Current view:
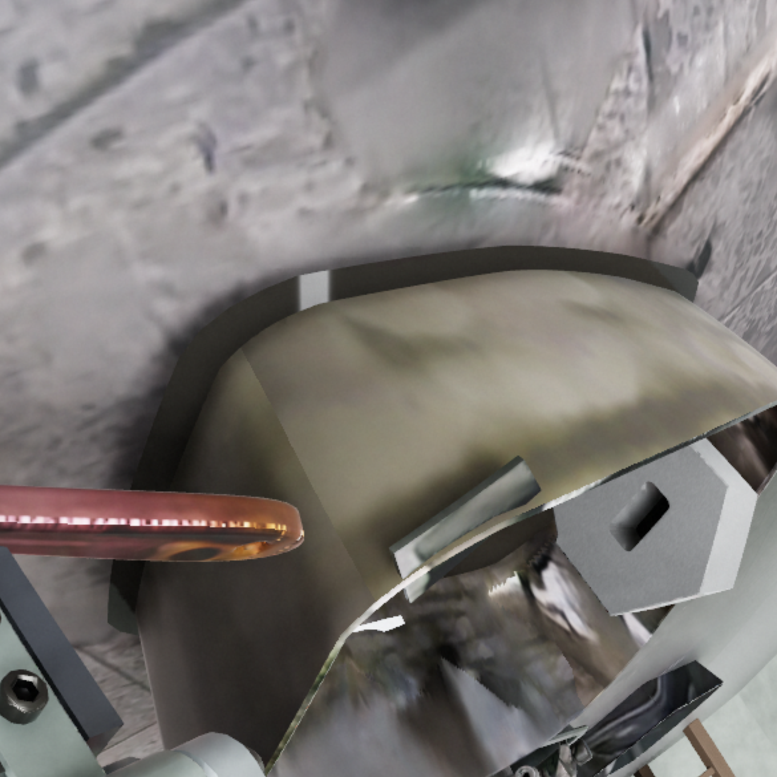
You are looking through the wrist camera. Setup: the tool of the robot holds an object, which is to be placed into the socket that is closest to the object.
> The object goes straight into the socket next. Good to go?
Not yet. Twist the object 22° counterclockwise, as seen from its back end. Shift the object 10.6 mm up in the image and 12.3 mm towards the camera. Then slide it straight in.
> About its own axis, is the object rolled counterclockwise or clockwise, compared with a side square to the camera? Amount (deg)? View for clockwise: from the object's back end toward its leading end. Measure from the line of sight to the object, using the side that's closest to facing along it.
22° counterclockwise
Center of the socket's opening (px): x=638, y=516
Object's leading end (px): x=293, y=532
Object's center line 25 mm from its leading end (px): x=197, y=529
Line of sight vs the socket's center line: 20°
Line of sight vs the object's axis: 45°
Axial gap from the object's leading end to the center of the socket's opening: 163.4 mm
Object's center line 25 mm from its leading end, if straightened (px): x=197, y=526
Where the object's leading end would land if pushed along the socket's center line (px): x=605, y=545
